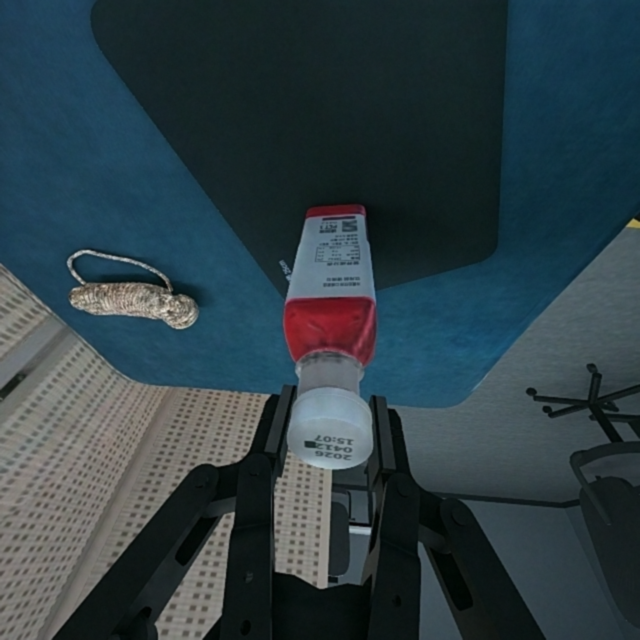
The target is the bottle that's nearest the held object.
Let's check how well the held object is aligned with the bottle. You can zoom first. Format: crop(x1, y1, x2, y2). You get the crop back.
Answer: crop(280, 340, 420, 480)
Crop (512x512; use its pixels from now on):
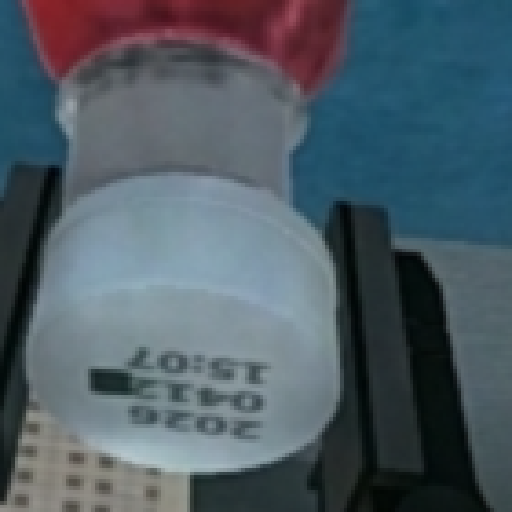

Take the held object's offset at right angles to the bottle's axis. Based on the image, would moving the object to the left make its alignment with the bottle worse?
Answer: No

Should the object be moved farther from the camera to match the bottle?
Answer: Yes

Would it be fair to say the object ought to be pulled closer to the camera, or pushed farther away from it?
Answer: pushed

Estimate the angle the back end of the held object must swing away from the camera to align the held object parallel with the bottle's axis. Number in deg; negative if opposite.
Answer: +15

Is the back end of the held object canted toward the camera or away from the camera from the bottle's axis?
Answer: toward
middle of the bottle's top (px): (175, 219)
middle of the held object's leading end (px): (187, 274)
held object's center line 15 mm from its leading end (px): (180, 376)
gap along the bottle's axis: 9.2 mm
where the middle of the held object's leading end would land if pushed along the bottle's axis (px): (190, 212)
